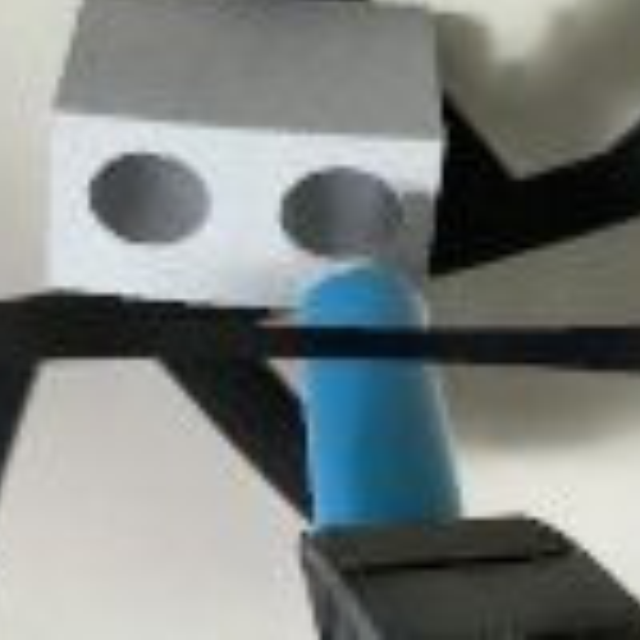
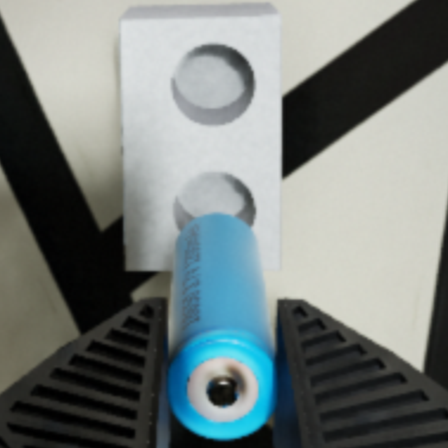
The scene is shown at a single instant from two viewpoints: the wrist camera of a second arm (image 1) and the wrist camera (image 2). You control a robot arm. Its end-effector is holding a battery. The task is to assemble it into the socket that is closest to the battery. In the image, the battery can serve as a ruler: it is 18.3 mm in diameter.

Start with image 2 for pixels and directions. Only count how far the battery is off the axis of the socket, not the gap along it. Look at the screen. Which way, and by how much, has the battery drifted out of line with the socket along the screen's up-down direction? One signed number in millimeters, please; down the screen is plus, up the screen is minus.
+2.8 mm

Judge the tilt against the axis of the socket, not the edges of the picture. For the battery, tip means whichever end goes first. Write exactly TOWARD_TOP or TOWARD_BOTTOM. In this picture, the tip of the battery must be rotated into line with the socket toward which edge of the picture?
TOWARD_BOTTOM

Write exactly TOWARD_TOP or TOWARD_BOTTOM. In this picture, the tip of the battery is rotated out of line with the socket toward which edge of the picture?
TOWARD_TOP
